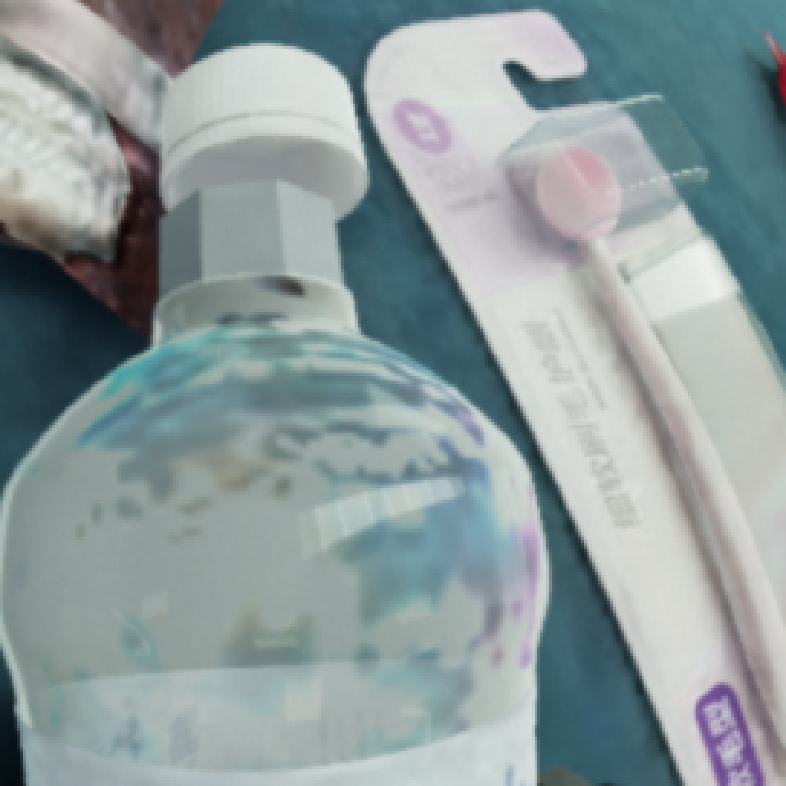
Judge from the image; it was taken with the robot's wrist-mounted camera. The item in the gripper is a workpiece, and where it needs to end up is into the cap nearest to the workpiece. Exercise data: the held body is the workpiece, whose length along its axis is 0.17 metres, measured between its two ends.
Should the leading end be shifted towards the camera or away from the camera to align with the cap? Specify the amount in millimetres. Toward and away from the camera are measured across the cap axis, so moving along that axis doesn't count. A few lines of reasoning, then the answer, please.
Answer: Leading end at x=249, y=226, cap at x=265, y=195
Gap along the axis ≈ 5.8 mm
Pushed straight in, it lands at x=246, y=190
Its miss has a component of 5.9 px towards the camera
Scale that way ≈ 3.54 px/mm
Offset = 5.9 / 3.54 = 1.7 mm
=> Away, 1.7 mm
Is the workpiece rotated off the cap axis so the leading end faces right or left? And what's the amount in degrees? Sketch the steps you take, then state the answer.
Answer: Leading end at x=249, y=226
50 mm back along its center line: x=271, y=605
If it were straight, that would be at x=277, y=604
The difference has a component of 5.4 px left
At about 8.84 px/mm, that's 5.4 / 8.84 = 0.6 mm
Its rear end leans asin(0.6 / 50) = 1° that way, so its leading end points right
=> Right, 1°
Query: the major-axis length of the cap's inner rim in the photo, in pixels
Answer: 190 px
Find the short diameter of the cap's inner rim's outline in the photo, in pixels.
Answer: 97 px
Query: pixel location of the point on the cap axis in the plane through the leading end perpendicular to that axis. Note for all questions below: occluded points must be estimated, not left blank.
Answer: x=268, y=230
